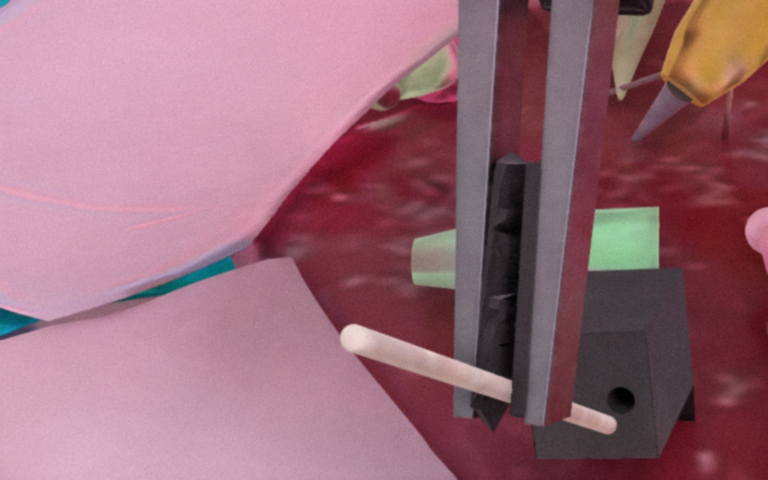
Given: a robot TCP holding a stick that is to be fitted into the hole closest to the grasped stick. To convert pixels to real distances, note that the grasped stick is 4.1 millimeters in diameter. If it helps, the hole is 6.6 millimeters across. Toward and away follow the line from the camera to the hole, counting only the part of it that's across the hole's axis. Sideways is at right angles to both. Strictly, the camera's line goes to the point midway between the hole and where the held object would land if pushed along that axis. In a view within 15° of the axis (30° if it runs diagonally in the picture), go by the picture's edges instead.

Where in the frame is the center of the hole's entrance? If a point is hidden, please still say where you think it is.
(620, 400)
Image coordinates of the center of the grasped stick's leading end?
(608, 425)
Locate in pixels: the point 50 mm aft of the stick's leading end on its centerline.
(556, 407)
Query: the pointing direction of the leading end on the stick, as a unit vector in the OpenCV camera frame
[0.32, 0.16, 0.94]
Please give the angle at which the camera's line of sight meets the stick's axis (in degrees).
13°
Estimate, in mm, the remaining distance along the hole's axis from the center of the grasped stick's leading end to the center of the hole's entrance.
15.1 mm
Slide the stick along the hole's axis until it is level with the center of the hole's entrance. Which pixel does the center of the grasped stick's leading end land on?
(621, 401)
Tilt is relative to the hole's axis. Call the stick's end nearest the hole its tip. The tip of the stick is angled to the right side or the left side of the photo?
It is angled to the right side.
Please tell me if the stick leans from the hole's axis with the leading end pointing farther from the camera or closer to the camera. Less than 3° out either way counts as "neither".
farther
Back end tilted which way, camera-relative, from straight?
Toward the camera.
